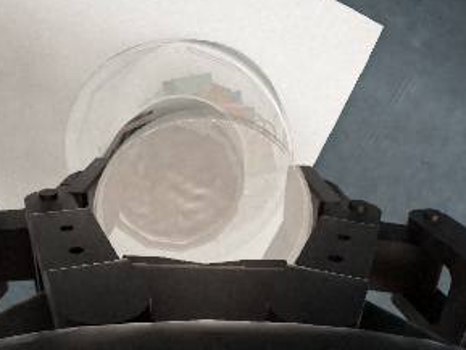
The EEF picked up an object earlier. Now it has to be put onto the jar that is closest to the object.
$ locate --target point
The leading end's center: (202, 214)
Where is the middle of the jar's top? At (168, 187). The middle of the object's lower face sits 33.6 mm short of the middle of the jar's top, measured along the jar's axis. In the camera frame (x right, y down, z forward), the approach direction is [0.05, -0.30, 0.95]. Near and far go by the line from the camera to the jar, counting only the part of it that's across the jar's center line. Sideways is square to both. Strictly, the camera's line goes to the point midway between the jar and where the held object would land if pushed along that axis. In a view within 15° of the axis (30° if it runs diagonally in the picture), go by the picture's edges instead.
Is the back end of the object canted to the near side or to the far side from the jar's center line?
Near side
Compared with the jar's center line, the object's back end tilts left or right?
Right
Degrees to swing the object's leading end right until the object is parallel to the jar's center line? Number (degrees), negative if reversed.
4.9
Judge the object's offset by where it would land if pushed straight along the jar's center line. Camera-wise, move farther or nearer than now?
Farther
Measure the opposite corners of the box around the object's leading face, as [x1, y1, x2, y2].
[98, 109, 306, 302]
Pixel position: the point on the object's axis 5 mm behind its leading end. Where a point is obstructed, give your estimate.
(202, 221)
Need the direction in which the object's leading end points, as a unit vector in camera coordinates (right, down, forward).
[-0.04, -0.29, 0.96]
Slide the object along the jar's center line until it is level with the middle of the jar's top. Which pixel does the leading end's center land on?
(211, 176)
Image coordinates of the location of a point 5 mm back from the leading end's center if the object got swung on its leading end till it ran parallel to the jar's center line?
(200, 221)
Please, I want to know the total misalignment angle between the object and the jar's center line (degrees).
5.4 degrees
